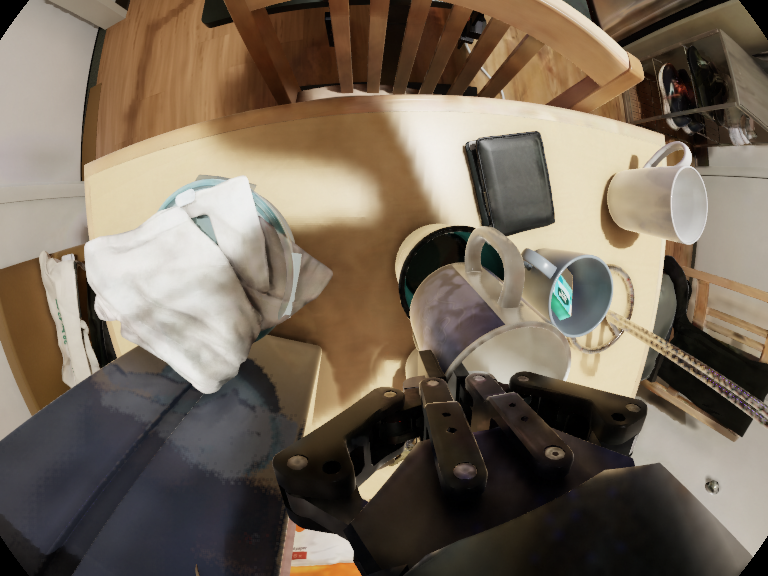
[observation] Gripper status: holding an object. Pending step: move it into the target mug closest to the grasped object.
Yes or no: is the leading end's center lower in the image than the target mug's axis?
Yes
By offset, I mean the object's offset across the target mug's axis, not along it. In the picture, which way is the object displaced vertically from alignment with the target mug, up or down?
Down
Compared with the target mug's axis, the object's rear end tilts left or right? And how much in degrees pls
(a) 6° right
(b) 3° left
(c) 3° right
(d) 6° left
c
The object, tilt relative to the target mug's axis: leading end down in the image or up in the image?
Up
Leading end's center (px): (458, 309)
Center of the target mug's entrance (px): (459, 286)
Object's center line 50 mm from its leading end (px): (481, 344)
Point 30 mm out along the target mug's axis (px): (469, 296)
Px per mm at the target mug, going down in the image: 1.1
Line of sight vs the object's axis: 32°
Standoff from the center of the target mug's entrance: 33.7 mm
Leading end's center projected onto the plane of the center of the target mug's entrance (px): (447, 296)
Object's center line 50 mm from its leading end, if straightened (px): (479, 335)
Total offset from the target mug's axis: 13.0 mm
